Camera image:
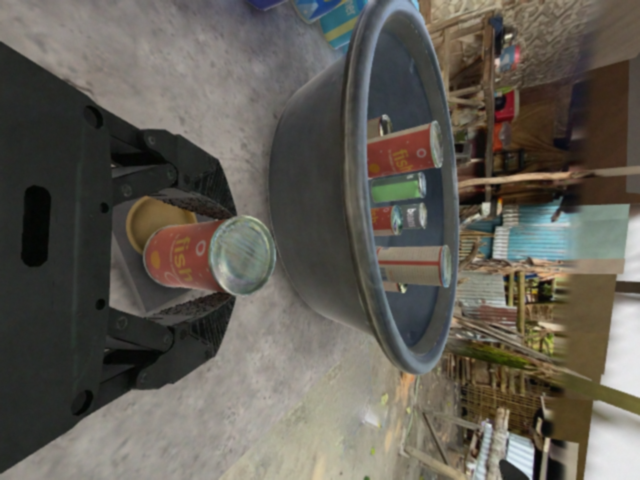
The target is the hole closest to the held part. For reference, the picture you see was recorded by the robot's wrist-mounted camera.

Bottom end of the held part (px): (177, 255)
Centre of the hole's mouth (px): (165, 227)
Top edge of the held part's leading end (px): (175, 224)
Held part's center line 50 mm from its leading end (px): (212, 255)
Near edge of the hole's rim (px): (130, 227)
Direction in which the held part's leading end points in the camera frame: [-0.81, 0.04, 0.58]
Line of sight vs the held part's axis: 26.7 deg
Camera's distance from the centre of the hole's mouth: 25.9 cm
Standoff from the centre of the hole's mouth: 7.8 mm
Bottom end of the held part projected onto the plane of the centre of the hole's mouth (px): (172, 255)
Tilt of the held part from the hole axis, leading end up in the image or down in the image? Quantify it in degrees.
Down, 0.5 deg
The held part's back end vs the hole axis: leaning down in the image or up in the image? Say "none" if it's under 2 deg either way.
none
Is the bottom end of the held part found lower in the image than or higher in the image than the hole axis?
Lower
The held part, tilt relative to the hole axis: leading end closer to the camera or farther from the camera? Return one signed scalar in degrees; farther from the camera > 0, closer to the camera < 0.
0.6
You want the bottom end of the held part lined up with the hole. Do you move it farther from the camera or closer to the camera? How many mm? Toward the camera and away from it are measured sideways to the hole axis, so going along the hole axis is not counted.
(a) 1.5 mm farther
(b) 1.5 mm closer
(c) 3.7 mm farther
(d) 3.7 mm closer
d
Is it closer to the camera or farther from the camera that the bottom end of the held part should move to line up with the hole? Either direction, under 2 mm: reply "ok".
Closer
